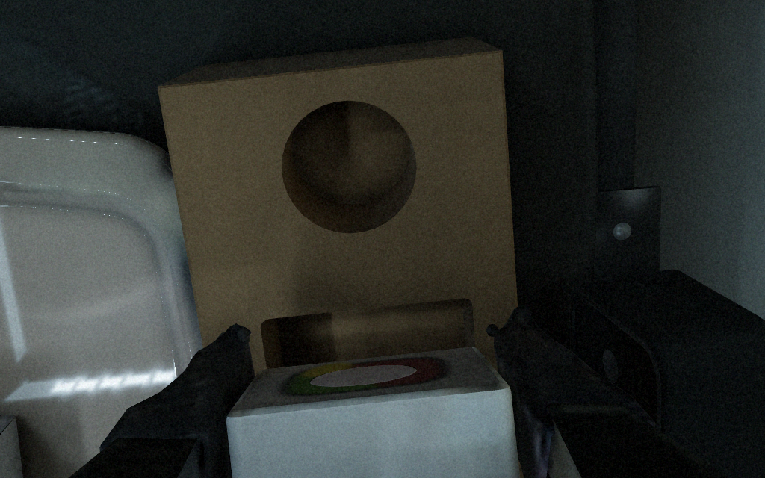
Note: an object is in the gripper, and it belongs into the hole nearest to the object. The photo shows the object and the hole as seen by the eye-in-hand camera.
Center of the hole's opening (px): (372, 367)
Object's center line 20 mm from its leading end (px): (373, 449)
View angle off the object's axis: 13°
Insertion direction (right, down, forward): [-0.02, -0.28, 0.96]
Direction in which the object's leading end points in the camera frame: [-0.01, -0.02, 1.00]
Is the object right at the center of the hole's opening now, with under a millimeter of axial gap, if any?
No
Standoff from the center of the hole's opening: 21 mm
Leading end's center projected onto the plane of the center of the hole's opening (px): (372, 366)
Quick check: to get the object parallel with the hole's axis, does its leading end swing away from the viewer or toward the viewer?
Toward
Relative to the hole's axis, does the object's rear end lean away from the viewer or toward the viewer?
Toward
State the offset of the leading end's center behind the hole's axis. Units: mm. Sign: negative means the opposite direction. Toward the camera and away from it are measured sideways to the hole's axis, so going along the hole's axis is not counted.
0
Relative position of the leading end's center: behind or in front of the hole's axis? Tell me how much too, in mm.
0 mm
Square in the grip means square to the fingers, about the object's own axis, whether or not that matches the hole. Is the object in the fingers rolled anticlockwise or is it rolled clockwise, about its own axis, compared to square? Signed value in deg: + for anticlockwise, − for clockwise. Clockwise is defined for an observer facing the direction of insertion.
3
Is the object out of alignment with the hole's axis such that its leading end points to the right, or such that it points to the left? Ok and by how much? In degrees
Right, 1°
